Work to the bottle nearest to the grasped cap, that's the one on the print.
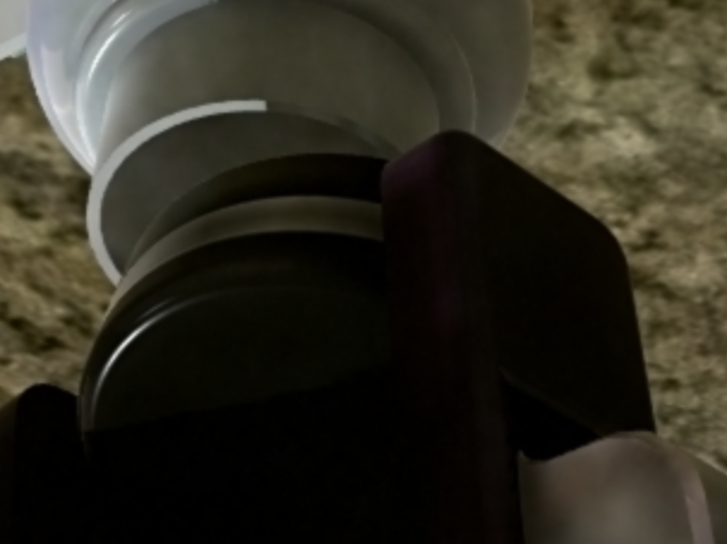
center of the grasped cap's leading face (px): (356, 343)
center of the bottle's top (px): (264, 231)
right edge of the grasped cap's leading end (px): (598, 383)
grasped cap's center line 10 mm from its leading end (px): (335, 430)
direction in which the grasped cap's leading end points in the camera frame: [0.17, -0.53, 0.83]
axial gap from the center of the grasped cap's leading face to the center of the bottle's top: 14.9 mm
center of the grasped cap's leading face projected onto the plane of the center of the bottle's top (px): (361, 214)
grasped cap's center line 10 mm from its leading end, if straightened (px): (353, 441)
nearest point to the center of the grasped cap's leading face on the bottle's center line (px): (252, 360)
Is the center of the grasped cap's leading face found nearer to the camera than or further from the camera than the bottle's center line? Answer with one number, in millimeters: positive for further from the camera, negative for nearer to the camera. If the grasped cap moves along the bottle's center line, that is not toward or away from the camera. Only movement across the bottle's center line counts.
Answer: -3.0
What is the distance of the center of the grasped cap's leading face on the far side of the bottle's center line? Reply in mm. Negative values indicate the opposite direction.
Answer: -3.0
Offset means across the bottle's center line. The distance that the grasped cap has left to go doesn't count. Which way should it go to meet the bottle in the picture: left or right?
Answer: Left
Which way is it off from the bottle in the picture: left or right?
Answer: Right
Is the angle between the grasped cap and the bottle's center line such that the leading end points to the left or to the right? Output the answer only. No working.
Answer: right
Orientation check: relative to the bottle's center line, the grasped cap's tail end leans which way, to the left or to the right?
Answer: left
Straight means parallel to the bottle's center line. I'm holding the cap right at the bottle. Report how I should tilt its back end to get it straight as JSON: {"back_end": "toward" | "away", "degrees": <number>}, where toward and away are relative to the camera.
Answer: {"back_end": "away", "degrees": 6}
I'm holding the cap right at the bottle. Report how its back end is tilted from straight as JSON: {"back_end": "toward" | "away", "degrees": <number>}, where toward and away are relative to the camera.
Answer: {"back_end": "toward", "degrees": 6}
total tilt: 10°
